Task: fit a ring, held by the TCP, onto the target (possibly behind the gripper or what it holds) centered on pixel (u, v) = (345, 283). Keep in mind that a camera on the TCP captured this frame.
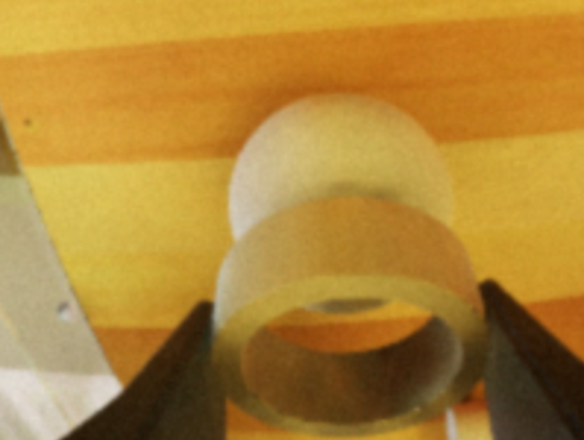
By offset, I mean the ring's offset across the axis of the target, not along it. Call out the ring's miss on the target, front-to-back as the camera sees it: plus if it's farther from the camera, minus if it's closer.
+2 mm
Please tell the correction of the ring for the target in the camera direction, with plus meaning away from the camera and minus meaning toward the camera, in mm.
-2 mm
